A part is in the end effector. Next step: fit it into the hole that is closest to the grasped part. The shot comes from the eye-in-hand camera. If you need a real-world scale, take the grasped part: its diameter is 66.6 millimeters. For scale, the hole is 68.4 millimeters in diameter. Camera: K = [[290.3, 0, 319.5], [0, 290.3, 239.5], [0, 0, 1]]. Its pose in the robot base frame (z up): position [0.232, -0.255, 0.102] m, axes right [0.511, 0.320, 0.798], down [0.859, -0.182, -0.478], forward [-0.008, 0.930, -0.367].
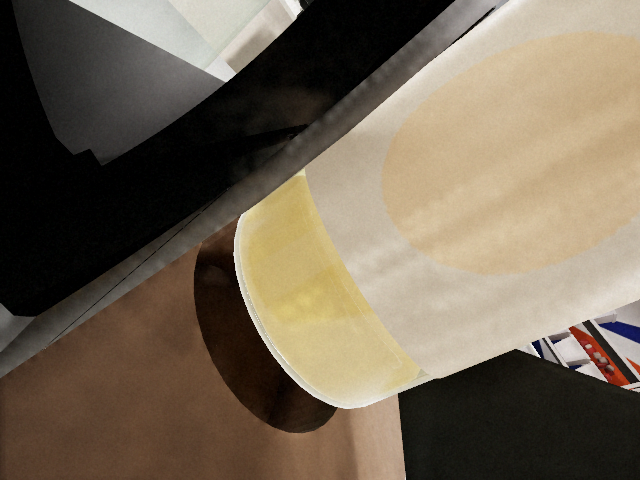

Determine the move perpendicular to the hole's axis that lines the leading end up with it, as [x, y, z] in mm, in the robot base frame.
[0.4, 0.4, 0.0]

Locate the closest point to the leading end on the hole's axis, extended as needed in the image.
(308, 298)

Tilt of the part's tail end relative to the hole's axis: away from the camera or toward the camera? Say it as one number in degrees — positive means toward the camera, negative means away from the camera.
-3

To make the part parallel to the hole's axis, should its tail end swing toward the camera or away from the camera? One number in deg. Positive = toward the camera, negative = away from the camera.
+3

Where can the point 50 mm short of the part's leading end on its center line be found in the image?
(458, 209)

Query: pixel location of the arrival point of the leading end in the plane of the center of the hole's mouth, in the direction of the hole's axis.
(285, 308)

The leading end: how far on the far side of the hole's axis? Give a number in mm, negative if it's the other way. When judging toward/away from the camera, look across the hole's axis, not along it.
-0.5

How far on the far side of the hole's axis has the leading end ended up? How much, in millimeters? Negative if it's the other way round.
-0.5

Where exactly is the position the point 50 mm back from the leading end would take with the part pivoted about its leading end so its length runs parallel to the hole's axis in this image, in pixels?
(464, 215)

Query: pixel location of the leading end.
(307, 297)

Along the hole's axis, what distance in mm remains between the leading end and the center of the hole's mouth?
8.8 mm

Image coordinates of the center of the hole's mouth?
(286, 308)

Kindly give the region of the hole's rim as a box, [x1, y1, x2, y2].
[193, 217, 346, 433]

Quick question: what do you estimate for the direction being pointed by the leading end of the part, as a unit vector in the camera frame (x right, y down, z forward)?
[-0.80, 0.52, 0.31]

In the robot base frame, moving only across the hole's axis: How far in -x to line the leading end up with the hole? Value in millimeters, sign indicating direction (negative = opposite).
-0.4

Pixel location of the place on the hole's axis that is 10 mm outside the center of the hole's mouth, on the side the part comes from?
(311, 296)

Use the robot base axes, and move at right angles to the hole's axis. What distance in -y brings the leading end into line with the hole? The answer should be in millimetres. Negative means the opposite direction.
-0.4
